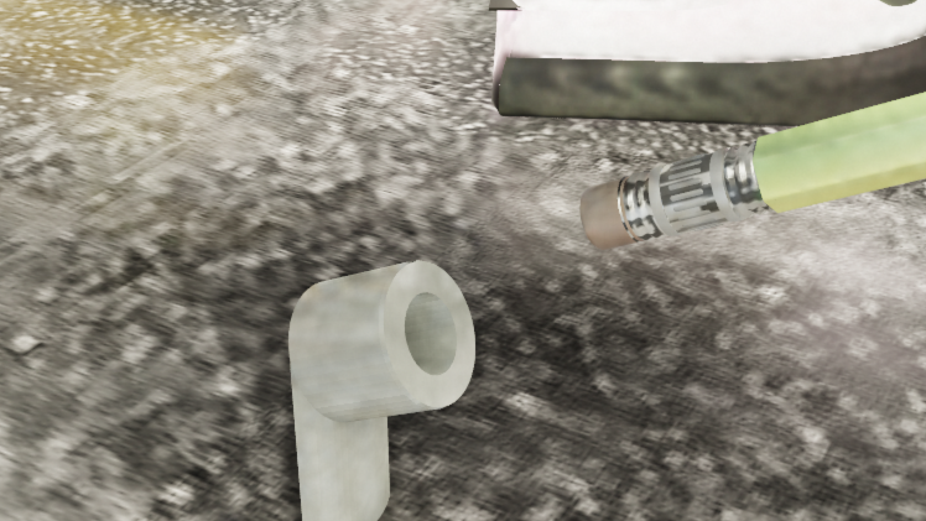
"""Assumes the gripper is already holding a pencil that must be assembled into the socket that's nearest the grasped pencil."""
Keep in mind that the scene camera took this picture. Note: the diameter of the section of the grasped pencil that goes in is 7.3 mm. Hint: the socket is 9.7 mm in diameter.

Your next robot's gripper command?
Swing the pencil's rear end 3° nearer to the camera, pivoting on its leading end. Shift the pencil 8.7 mm toward the bottom of the picture. Then push it straight in.
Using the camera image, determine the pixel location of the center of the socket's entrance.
(431, 333)
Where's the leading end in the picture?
(593, 219)
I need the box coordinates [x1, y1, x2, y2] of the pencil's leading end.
[577, 187, 609, 251]
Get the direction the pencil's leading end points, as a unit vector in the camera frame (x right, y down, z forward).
[-0.82, 0.18, 0.55]
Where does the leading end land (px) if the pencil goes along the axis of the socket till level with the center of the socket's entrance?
(417, 260)
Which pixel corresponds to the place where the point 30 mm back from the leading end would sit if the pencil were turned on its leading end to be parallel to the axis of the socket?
(872, 155)
